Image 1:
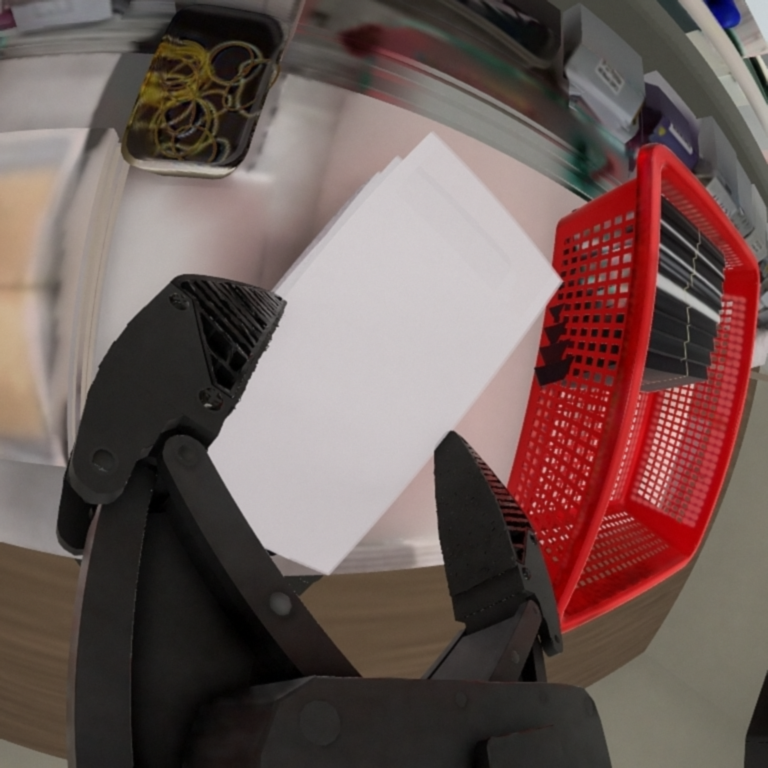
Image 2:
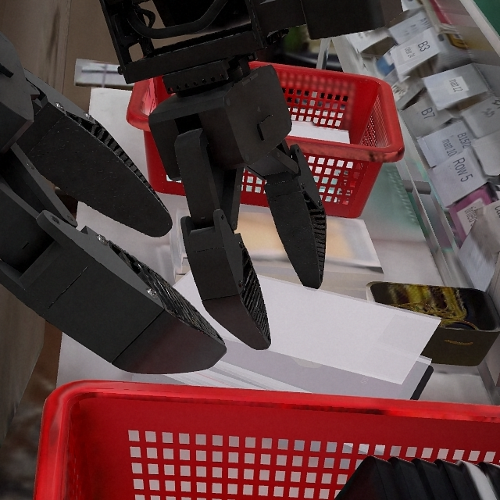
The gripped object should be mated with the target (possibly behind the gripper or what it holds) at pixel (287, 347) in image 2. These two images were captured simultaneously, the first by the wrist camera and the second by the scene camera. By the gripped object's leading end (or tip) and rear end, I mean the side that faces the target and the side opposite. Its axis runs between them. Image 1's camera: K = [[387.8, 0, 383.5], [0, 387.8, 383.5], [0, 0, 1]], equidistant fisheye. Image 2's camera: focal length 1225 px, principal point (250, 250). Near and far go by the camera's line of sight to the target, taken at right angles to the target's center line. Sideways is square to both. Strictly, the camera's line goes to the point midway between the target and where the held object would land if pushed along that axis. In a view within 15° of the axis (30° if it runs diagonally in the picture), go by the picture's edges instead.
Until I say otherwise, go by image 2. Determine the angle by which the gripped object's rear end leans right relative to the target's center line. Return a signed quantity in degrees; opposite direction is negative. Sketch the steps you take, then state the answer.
Leading end at (292, 319)
10 mm back along its center line: (293, 305)
If it were straight, that would be at (294, 306)
The difference has a component of 1.5 px left
At about 1.55 px/mm, that's 1.5 / 1.55 = 1.0 mm
Its rear end leans asin(1.0 / 10) = 6° that way, so its leading end points right
Answer: -6
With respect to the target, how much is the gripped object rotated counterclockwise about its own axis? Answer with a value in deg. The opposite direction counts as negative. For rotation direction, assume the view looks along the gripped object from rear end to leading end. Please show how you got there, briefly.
Across its leading end, its midline runs from (172, 289) to (422, 351)
Matched to the target, that would run from (170, 290) to (422, 350)
So it's rolled about 1° clockwise
Answer: -1
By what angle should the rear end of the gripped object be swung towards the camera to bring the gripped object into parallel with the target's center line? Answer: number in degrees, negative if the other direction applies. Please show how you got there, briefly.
If it were straight, the gripped object would be seen about 59° from end-on
It's seen about 61° from end-on
Its rear end leans 61 - 59 = 2° farther from the camera, so its leading end points closer to the camera
Answer: 2
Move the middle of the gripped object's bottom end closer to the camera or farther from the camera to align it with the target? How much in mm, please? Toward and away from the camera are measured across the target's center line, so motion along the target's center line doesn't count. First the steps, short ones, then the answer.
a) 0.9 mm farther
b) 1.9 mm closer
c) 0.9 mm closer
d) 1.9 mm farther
Image 2: leading end at (292, 319), target at (287, 347)
Image 1: leading end at (372, 375), target at (357, 366)
Let g be the gap along the axis, d the offset away from image 2's camera, and s the offset to the right in image 2
s ≈ -0.3 mm
In image 2 it looks 18.7 mm out along the axis: 0.85 g + 0.53 d = 18.7
In image 1 it looks 6.5 mm out along the axis: 0.34 g - 0.93 d - 0.12 s = 6.5
Solving: g = 21.4 mm, d = 0.9 mm
Answer: c
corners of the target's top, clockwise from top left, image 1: (397, 154), (520, 277), (326, 558), (164, 478)
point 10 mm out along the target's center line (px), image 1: (365, 370)
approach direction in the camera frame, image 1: [-0.36, -0.20, 0.91]
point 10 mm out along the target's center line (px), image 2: (290, 334)
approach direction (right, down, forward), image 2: [-0.14, 0.87, 0.47]
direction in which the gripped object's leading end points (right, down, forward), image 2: [-0.04, 0.90, 0.44]
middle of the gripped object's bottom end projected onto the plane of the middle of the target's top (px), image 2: (287, 346)
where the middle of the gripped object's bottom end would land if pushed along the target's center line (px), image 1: (355, 366)
